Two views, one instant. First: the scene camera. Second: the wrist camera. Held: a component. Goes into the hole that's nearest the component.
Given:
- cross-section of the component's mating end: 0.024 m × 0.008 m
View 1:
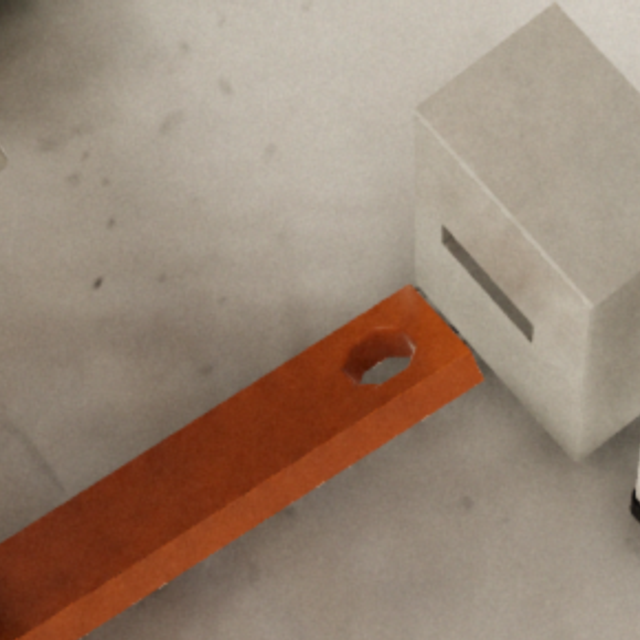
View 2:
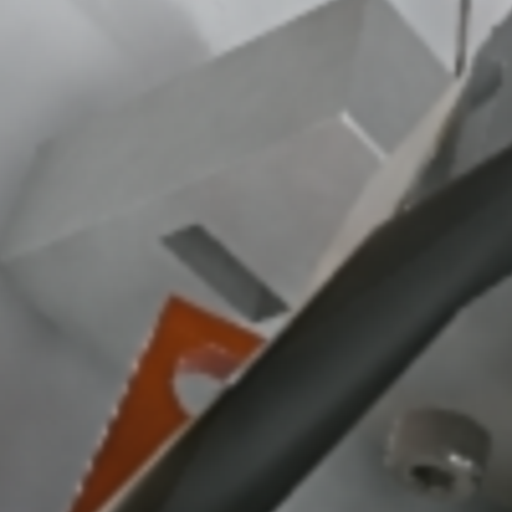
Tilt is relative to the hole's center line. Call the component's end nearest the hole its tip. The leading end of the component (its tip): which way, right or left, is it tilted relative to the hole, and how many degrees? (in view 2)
Right, 7°
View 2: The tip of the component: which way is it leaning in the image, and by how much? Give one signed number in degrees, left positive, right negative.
-7°
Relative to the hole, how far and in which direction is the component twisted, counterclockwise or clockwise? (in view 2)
It's twisted 31° counterclockwise.
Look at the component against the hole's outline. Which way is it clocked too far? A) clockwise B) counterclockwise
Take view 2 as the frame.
B
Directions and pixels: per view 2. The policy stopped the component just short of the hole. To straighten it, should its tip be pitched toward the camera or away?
Its tip should be pitched toward the camera.
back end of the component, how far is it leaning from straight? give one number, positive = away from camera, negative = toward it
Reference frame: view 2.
-2°
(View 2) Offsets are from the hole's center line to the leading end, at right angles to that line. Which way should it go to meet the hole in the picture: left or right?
Left
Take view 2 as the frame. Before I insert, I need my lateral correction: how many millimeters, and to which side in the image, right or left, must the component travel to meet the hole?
3.3 mm, left
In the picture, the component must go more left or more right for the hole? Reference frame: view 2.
More left
